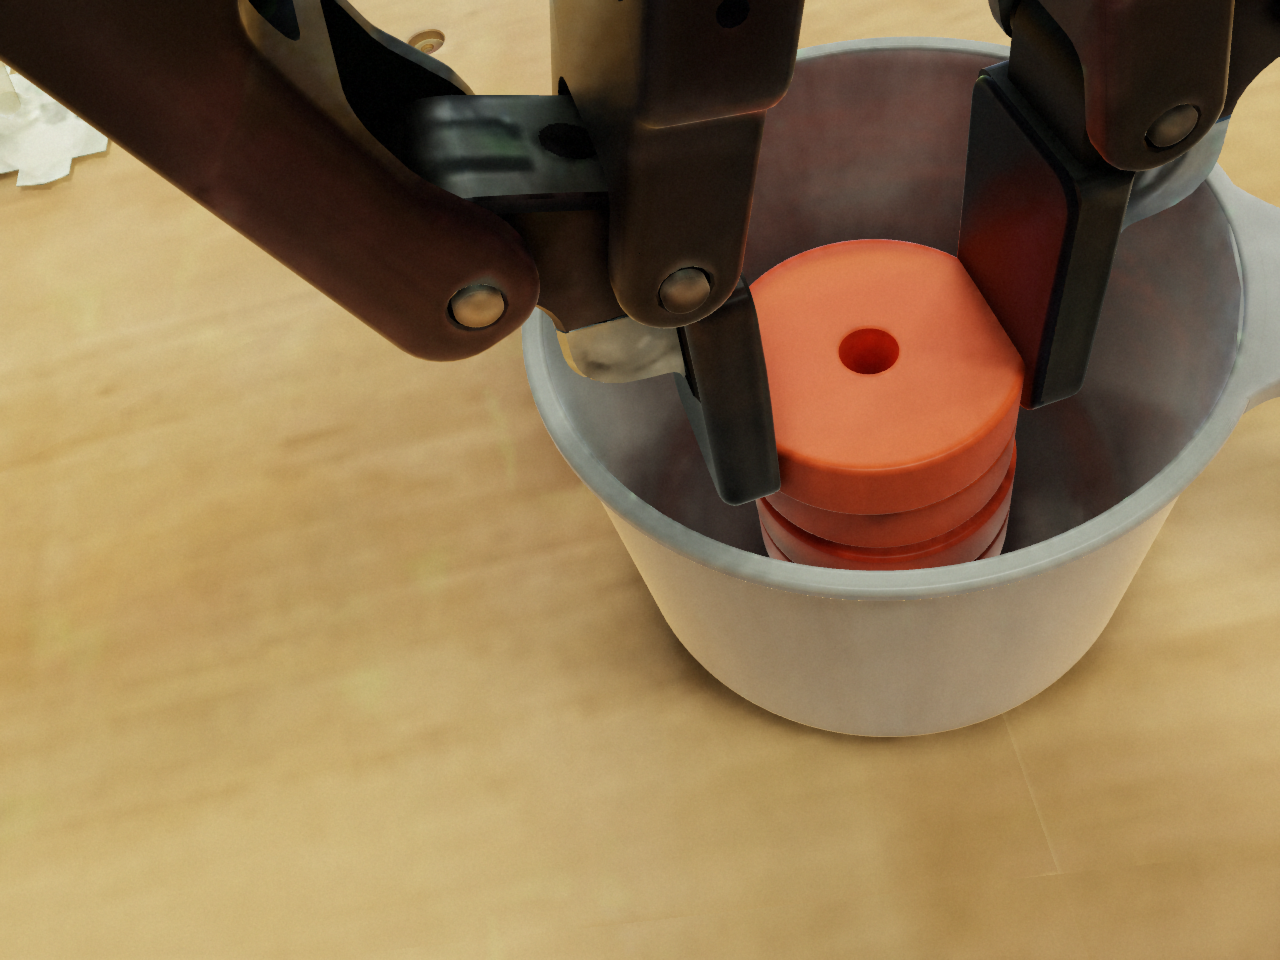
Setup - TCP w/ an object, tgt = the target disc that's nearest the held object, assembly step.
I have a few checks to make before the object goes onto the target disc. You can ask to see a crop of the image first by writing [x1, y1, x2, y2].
[680, 250, 1160, 730]
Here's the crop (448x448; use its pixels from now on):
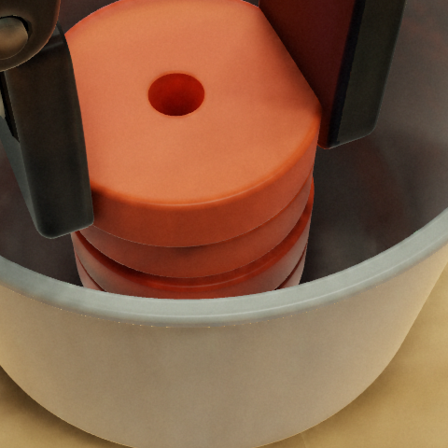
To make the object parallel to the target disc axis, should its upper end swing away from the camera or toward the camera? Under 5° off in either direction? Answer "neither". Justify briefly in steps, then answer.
Lower end at (174, 136)
10 mm back along its center line: (175, 89)
If it were straight, that would be at (173, 91)
The difference has a component of 1.3 px away from the camera
At about 5.96 px/mm, that's 1.3 / 5.96 = 0.2 mm
Its upper end leans asin(0.2 / 10) = 1° that way, so its lower end points toward the camera
Answer: neither
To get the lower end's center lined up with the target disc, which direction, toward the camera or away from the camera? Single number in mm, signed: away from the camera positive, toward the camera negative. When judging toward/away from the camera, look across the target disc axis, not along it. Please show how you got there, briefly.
Lower end at (174, 136), target disc at (182, 135)
Gap along the axis ≈ 7.5 mm
Pushed straight on, it lands at (175, 168)
Its miss has a component of 32.3 px toward the camera
Scale that way ≈ 5.59 px/mm
Offset = 32.3 / 5.59 = 5.8 mm
Answer: 5.8
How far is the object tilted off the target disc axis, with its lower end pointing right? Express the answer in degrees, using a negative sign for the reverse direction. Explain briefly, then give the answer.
Lower end at (174, 136)
10 mm back along its center line: (175, 89)
If it were straight, that would be at (173, 91)
The difference has a component of 1.2 px right
At about 7.75 px/mm, that's 1.2 / 7.75 = 0.2 mm
Its upper end leans asin(0.2 / 10) = 1° that way, so its lower end points left
Answer: -1
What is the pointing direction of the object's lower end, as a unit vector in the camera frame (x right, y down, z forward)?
[0.15, 0.56, 0.81]
